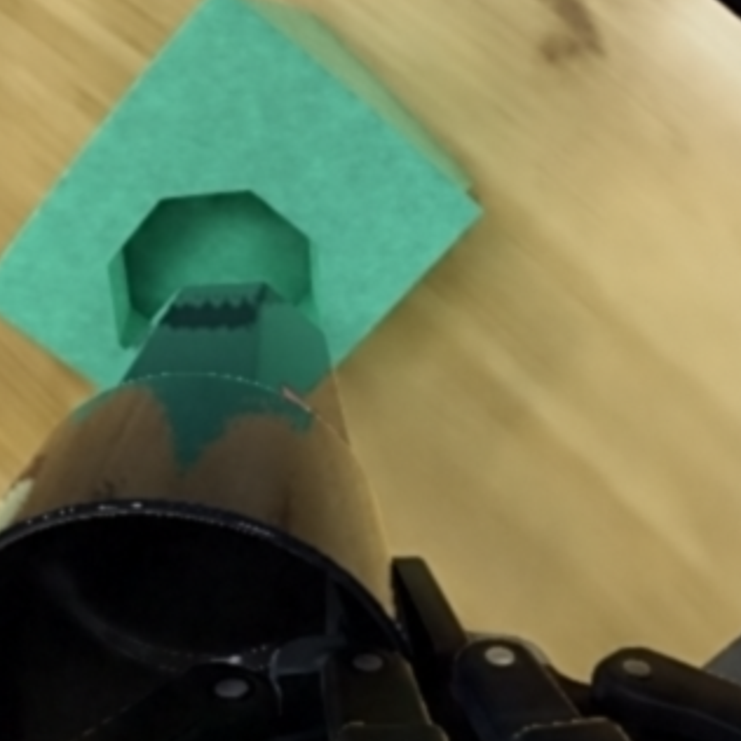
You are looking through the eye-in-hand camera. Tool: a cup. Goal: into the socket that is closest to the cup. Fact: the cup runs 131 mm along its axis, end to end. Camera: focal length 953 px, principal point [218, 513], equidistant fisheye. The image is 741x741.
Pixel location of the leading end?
[231, 373]
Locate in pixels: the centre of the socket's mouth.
[216, 295]
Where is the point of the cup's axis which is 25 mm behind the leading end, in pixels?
[223, 414]
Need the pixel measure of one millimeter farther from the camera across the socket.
3.3
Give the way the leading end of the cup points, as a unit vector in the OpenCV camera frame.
[0.09, -0.52, 0.85]
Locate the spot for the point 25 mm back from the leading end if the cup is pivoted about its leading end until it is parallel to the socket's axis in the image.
[232, 413]
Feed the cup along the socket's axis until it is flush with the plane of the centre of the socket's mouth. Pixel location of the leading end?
[230, 338]
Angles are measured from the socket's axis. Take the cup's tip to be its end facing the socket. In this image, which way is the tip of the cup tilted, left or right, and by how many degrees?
Right, 5 degrees
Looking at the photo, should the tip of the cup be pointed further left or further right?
It should be pointed further left.
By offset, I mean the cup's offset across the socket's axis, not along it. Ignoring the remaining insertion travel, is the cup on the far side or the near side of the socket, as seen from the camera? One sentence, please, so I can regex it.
It is on the far side.
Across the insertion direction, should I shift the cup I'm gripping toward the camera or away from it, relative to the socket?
I should shift it toward the camera.
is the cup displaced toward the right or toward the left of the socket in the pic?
toward the right
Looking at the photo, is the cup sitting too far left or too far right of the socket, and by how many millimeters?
Too far right, 4.1 mm
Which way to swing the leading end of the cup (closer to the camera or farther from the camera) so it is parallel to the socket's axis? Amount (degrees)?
1° farther
